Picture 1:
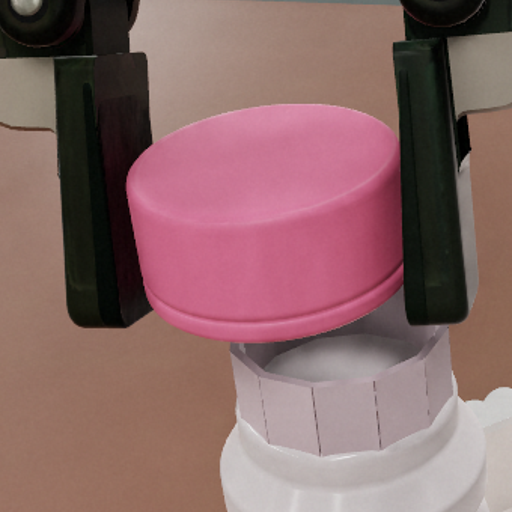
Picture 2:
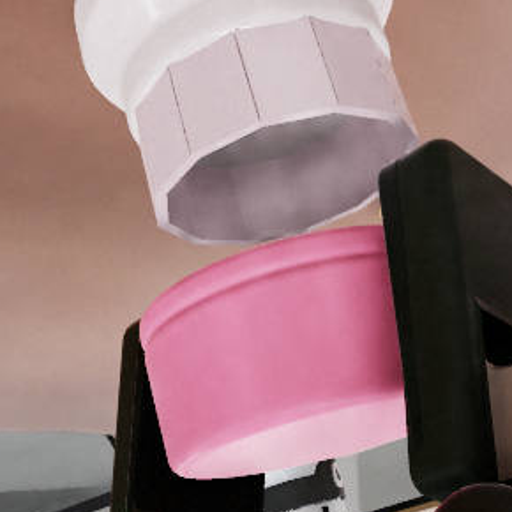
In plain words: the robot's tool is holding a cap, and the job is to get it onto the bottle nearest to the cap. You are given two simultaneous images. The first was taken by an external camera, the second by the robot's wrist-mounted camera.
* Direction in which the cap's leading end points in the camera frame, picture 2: [-0.22, -0.90, 0.38]
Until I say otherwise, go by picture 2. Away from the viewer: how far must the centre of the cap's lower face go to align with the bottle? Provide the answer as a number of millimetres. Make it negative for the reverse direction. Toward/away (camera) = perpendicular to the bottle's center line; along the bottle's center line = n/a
-7.1
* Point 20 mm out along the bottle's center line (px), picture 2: (331, 334)
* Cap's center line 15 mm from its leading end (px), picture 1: (266, 180)
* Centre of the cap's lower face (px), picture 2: (290, 291)
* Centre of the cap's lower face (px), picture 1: (281, 272)
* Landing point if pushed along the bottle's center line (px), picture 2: (268, 214)
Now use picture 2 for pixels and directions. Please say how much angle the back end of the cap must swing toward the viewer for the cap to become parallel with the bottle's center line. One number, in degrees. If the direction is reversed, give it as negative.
1
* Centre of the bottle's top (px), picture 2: (286, 184)
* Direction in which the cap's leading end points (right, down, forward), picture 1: [0.11, 0.88, 0.47]
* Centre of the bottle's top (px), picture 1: (338, 323)
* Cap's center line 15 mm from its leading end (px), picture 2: (322, 405)
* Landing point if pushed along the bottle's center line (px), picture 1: (289, 336)
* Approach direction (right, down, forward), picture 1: [0.09, 0.88, 0.47]
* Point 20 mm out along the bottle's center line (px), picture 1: (324, 206)
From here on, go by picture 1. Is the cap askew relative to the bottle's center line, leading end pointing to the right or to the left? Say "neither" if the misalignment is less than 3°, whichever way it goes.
neither
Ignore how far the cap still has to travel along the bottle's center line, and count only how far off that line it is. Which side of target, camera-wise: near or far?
Near.
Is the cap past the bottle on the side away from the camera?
No
